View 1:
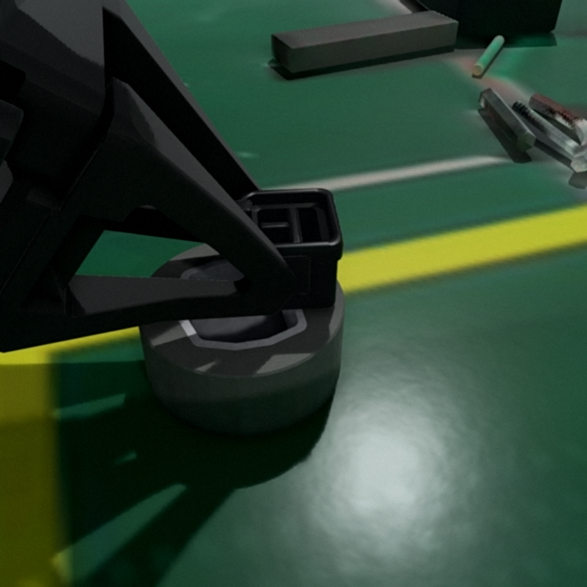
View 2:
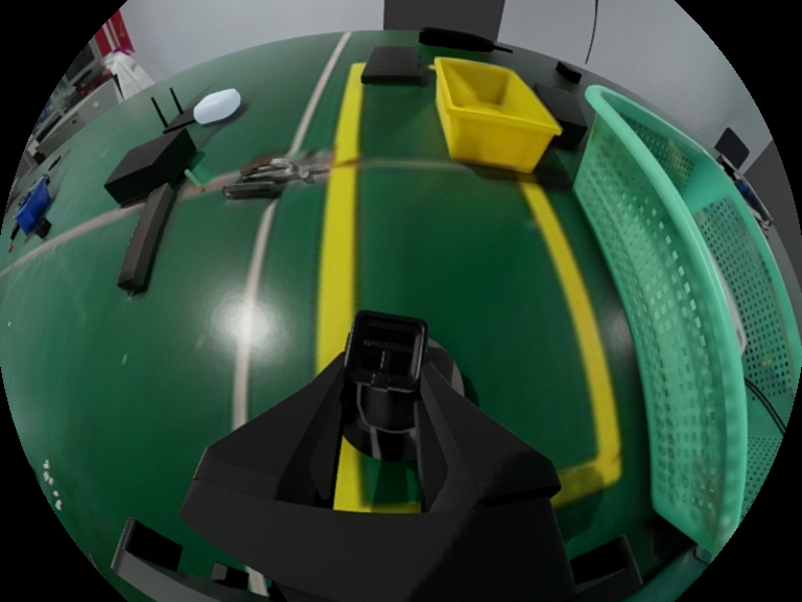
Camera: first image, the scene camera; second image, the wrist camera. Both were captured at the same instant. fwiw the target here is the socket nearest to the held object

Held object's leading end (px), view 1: (288, 281)
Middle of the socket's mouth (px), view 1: (241, 299)
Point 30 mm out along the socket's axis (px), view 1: (237, 215)
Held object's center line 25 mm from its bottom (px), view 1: (288, 212)
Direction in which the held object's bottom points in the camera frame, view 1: [-0.01, 0.76, 0.65]
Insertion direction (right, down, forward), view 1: [-0.01, 0.75, 0.66]
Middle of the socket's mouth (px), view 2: (397, 394)
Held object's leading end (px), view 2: (387, 360)
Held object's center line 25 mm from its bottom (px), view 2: (386, 347)
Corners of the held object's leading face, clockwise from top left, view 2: (363, 328), (421, 338), (413, 393), (352, 382)
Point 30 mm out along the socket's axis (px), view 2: (400, 387)
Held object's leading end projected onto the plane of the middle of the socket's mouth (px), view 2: (387, 360)
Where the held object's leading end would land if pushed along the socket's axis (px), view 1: (288, 282)

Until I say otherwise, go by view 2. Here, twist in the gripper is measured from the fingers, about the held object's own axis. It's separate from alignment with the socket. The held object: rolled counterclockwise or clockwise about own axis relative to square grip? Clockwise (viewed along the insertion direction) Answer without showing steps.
Clockwise

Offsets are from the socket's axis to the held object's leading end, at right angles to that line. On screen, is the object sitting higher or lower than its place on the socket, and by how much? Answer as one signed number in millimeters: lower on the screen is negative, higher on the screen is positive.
+15.5 mm
